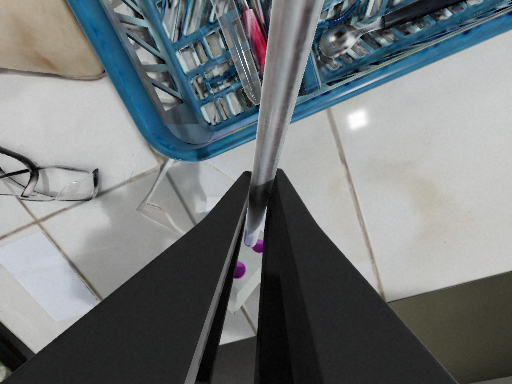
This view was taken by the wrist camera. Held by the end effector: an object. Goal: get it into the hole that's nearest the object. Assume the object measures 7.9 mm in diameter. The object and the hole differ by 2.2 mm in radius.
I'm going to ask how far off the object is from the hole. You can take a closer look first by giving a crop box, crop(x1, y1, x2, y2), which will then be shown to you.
crop(180, 200, 280, 300)
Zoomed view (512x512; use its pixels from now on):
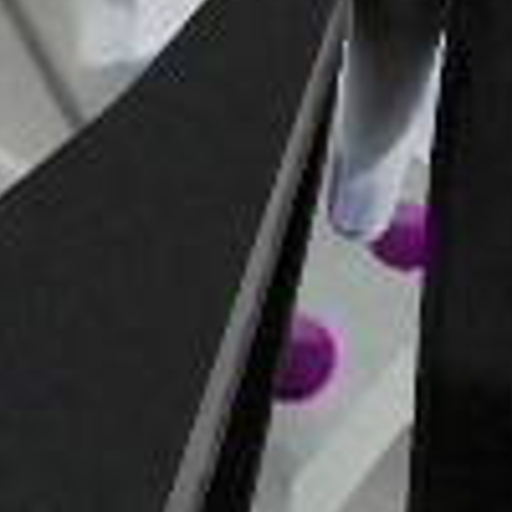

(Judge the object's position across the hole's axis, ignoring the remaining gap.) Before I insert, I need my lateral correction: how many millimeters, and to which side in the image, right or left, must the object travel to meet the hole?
5.9 mm, left

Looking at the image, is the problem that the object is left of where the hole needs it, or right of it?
It's right of it.

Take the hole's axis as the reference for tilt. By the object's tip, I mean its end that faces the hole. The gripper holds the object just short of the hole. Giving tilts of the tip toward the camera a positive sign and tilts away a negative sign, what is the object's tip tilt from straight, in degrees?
-12°

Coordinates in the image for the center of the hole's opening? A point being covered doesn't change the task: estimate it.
(292, 356)

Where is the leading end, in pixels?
(359, 211)

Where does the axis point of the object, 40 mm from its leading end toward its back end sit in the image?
(394, 34)

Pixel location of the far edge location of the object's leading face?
(363, 180)

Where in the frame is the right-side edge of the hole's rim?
(334, 362)

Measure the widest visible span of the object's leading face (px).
66 px

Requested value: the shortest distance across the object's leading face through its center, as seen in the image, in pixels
62 px

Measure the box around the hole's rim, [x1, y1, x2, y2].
[250, 316, 334, 399]

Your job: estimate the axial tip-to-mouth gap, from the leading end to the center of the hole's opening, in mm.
39.8 mm

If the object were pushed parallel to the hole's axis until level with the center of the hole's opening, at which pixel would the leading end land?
(332, 361)
